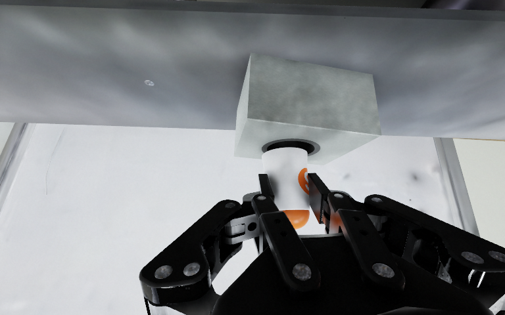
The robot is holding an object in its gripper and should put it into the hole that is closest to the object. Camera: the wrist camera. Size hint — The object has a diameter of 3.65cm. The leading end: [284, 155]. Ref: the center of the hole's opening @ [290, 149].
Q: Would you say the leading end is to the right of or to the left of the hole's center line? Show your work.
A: Leading end at [284, 155], hole at [290, 149]
Gap along the axis ≈ 3.8 mm
Pushed straight in, it lands at [284, 151]
Its miss has a component of 6.2 px to the left
Scale that way ≈ 1.25 px/mm
Offset = 6.2 / 1.25 = 5.0 mm
=> Left

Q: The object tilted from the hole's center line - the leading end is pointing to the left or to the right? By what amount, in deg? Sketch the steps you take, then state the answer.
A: Leading end at [284, 155]
50 mm back along its center line: [289, 219]
If it were straight, that would be at [284, 219]
The difference has a component of 5.4 px to the right
At about 1.37 px/mm, that's 5.4 / 1.37 = 3.9 mm
Its rear end leans asin(3.9 / 50) = 4° that way, so its leading end points to the left
=> Left, 4 deg

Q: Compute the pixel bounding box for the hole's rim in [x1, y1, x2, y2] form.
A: [266, 140, 314, 156]

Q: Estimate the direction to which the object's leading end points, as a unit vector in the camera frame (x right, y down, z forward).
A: [-0.03, -0.95, 0.32]

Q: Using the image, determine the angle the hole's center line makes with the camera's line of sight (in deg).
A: 70 deg

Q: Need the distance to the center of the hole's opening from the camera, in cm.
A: 17.4 cm
